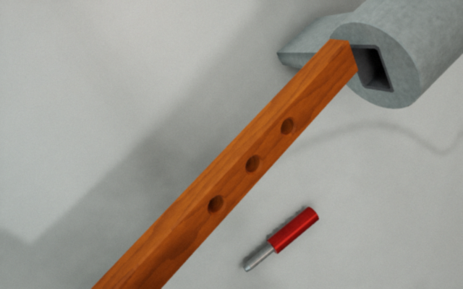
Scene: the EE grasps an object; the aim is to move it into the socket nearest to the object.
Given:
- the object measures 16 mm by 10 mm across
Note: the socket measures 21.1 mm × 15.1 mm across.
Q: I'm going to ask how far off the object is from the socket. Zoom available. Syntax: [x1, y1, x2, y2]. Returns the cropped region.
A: [200, 0, 410, 210]
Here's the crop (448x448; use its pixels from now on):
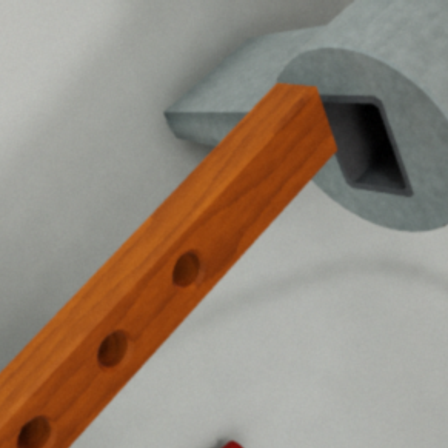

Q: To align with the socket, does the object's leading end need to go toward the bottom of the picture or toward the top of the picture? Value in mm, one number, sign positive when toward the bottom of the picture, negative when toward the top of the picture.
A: 11.8

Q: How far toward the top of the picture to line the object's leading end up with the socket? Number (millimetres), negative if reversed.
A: -11.8

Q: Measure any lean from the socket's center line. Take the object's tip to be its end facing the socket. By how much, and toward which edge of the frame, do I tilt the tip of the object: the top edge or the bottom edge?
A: 4° toward the bottom edge

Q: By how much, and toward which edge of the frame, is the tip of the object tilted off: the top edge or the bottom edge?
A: 4° toward the top edge

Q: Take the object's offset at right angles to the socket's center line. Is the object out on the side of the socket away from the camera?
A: No

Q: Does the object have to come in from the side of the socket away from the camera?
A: No

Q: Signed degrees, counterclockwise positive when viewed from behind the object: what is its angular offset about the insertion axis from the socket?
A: -7

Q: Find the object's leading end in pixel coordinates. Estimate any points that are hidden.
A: (308, 115)

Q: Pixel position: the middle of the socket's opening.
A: (362, 145)

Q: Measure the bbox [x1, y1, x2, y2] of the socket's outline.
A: [317, 101, 407, 190]

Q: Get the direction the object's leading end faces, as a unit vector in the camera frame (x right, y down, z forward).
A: [0.68, -0.71, 0.21]

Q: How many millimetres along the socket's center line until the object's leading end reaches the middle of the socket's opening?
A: 8.4 mm

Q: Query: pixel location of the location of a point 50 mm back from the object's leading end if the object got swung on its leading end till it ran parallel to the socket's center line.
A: (127, 281)

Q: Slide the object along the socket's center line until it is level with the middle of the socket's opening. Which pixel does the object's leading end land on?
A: (336, 89)

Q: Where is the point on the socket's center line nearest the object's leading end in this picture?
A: (335, 171)
